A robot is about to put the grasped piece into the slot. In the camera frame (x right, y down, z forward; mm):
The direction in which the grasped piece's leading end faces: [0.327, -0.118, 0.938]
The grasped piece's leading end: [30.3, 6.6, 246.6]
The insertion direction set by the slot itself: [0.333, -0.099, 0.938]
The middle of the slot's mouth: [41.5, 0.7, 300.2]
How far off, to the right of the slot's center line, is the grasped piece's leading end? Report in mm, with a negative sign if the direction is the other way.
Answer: +7
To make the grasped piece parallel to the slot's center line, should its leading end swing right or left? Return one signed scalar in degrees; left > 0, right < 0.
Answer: 0
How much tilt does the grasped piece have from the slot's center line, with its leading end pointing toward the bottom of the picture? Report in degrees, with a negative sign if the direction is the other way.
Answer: -1
